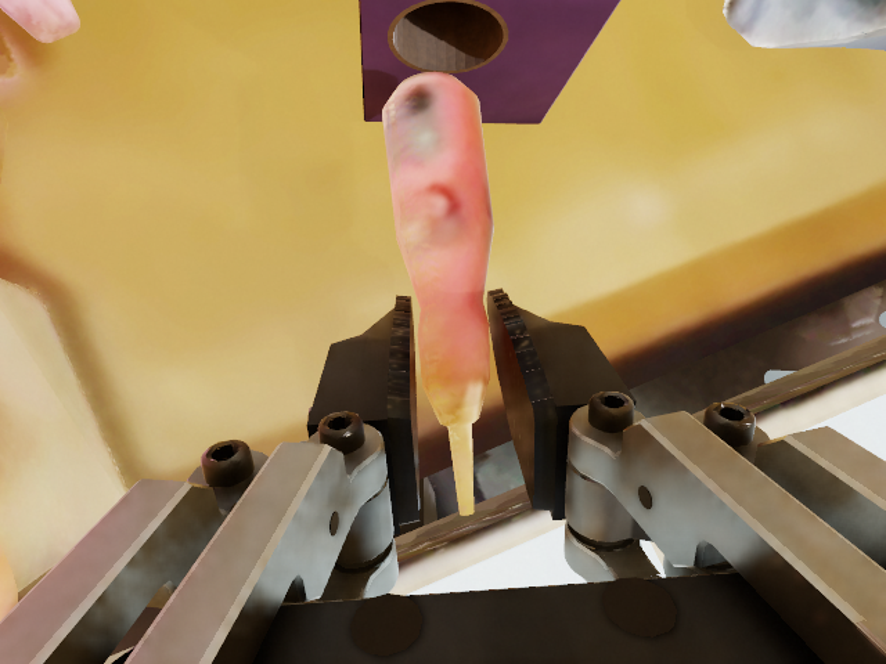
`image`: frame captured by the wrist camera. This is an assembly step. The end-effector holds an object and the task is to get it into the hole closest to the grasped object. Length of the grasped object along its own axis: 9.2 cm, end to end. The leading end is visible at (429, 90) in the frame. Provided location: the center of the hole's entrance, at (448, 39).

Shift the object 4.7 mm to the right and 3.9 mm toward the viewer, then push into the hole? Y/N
No. Swing the object's rear end 4° to the left, pivoting on its leading end. Then make that move, and slide it straight in.
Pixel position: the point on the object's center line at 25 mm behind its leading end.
(440, 199)
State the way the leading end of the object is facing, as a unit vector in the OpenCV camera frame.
[-0.10, -0.99, 0.09]
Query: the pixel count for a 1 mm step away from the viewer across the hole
2.7
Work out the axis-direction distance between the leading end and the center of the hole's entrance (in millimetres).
9.2
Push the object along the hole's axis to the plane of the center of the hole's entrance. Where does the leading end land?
(427, 50)
